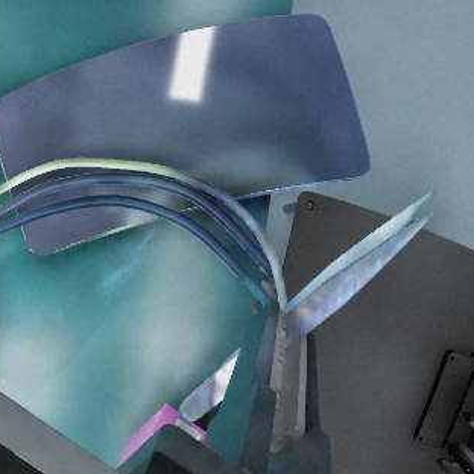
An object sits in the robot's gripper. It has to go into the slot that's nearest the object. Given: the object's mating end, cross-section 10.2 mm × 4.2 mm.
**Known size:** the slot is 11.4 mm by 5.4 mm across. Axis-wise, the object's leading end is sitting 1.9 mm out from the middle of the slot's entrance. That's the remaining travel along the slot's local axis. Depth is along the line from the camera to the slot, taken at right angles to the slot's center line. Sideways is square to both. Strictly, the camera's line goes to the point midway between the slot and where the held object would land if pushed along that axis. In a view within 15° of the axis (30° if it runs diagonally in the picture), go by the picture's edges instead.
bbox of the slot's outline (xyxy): [175, 420, 199, 443]

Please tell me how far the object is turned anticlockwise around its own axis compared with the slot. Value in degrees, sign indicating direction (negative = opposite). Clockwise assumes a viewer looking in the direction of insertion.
0
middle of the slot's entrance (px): [188, 431]
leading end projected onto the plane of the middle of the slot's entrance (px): [181, 419]

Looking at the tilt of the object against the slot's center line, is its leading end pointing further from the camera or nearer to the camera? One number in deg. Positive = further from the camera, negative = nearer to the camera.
-2

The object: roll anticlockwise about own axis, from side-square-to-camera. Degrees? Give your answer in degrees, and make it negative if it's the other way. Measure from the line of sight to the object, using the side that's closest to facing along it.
18
